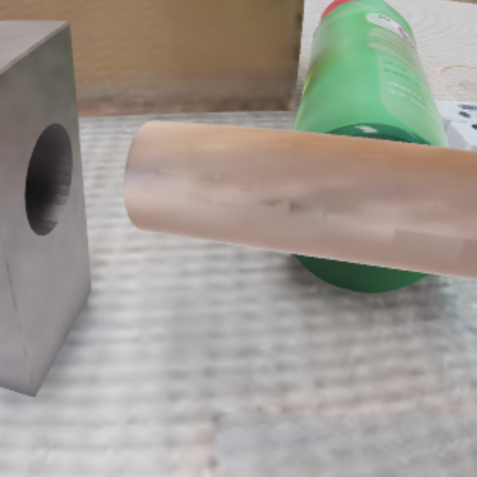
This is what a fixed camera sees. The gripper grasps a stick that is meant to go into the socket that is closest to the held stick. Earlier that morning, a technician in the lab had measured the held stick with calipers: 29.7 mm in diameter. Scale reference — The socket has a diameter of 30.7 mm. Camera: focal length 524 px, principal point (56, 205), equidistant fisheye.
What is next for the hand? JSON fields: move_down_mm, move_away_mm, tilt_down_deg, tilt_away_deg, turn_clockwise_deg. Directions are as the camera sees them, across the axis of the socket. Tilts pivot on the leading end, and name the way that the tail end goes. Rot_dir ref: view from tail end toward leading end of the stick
{"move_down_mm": 4.6, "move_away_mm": -8.0, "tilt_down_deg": 2, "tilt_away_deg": 9, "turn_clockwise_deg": 0}
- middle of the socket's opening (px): (50, 179)
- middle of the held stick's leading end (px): (144, 175)
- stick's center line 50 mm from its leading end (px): (334, 196)
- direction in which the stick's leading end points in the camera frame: [-0.85, -0.12, 0.51]
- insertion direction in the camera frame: [-0.92, -0.15, 0.37]
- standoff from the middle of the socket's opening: 23.1 mm
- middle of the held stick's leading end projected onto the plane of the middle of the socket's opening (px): (64, 164)
